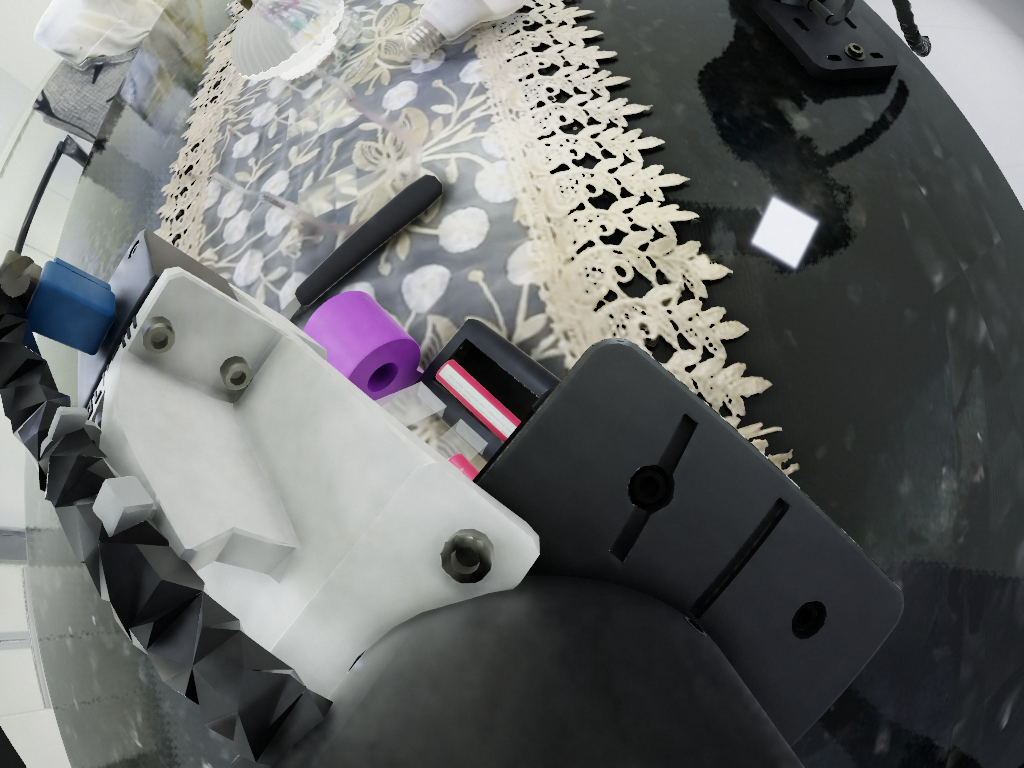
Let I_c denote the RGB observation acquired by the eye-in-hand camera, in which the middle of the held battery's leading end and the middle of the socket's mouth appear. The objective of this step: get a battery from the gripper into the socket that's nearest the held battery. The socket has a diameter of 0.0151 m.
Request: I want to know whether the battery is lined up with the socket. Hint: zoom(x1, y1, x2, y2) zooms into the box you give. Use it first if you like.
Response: zoom(300, 320, 500, 520)
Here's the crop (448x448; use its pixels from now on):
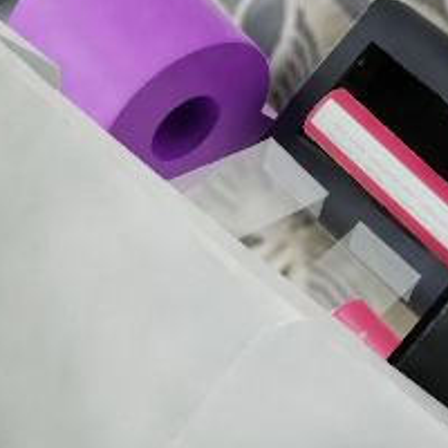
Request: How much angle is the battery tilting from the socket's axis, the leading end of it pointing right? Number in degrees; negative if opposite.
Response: 0
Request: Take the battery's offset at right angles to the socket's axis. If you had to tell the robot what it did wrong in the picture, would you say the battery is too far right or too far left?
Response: I'd say it's too far left.
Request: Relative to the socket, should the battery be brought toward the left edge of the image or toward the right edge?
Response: It should be brought toward the right edge.
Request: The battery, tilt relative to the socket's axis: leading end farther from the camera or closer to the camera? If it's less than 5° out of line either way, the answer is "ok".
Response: ok
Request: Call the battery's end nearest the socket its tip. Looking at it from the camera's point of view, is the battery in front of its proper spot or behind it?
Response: front
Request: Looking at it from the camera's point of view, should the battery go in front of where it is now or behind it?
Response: behind
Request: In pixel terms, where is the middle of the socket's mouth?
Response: (185, 128)
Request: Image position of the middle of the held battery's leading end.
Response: (332, 315)
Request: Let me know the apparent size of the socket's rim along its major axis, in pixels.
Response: 84 px
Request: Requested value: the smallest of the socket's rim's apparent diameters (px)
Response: 44 px
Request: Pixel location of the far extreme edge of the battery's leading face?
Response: (339, 322)
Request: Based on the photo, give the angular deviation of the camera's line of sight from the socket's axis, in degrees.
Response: 59°
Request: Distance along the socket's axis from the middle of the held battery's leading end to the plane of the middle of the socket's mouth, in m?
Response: 0.0470 m
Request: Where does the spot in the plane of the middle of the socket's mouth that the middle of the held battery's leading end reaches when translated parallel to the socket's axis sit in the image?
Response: (158, 123)
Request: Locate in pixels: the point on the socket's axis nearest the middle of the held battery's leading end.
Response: (356, 313)
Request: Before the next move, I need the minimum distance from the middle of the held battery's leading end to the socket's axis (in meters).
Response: 0.0079 m
